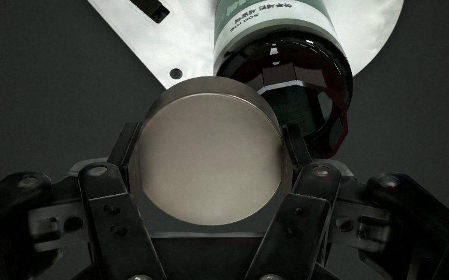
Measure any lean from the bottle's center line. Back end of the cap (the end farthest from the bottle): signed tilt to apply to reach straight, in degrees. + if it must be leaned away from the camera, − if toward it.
13°

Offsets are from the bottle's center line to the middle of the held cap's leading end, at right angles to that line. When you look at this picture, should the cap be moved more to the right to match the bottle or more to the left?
right

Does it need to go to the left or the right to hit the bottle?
right

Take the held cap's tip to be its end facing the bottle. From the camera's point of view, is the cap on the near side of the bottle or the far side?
The near side.

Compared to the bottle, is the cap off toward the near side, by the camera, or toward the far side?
Toward the near side, 5 mm.
